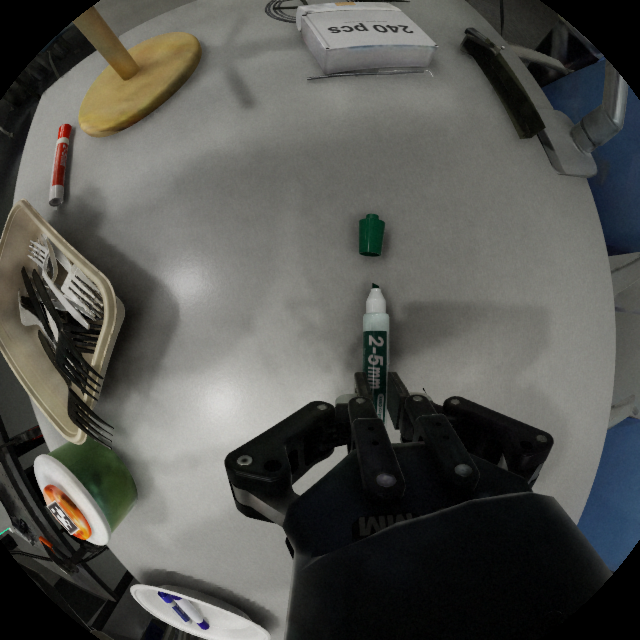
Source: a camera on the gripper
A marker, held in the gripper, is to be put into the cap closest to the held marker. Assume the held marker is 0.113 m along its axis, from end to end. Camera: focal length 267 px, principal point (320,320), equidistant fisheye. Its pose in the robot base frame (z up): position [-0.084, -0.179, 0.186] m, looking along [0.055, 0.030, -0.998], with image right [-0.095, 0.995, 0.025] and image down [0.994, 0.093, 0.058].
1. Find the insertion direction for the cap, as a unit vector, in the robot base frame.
[-1.00, 0.00, 0.00]
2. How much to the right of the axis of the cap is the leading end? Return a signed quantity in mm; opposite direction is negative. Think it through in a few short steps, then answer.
Leading end at (374,282), cap at (369,254)
Gap along the axis ≈ 19.0 mm
Pushed straight in, it lands at (376,255)
Its miss has a component of 6.6 px to the right
Scale that way ≈ 1.46 px/mm
Offset = 6.6 / 1.46 = 4.5 mm
Answer: 4.5
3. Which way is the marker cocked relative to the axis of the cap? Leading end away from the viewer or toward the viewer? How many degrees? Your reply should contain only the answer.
10° away
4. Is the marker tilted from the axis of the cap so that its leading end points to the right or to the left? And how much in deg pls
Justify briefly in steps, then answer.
Leading end at (374,282)
50 mm back along its center line: (374,357)
If it were straight, that would be at (366,355)
The difference has a component of 7.5 px to the right
At about 1.49 px/mm, that's 7.5 / 1.49 = 5.0 mm
Its tail end leans asin(5.0 / 50) = 6° that way, so its leading end points to the left
Answer: 6° left
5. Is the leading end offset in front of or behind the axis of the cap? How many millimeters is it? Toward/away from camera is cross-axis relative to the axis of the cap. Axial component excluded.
Hard to tell from this view: somewhere between 6.0 mm in front and 8.0 mm behind. I'd look again from closer, or from another side.
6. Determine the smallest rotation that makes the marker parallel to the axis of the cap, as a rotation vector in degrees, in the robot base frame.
[0, 11, -4]
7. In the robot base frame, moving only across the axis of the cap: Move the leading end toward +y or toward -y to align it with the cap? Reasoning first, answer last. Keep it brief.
Move to the right ≈ -4.5 mm, along [0.00, 0.98, 0.21]
Move away from the viewer ≈ -2.0 mm, along [0.00, 0.21, -0.98]
y: -4.5 × 0.98 + -2.0 × 0.21 = -4.8 mm
Answer: -y
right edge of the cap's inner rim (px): (379,255)
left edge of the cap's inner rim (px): (359,253)
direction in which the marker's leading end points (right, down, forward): [0.03, -0.99, 0.14]
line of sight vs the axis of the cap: 78°
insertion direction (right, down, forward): [0.09, -0.99, -0.06]
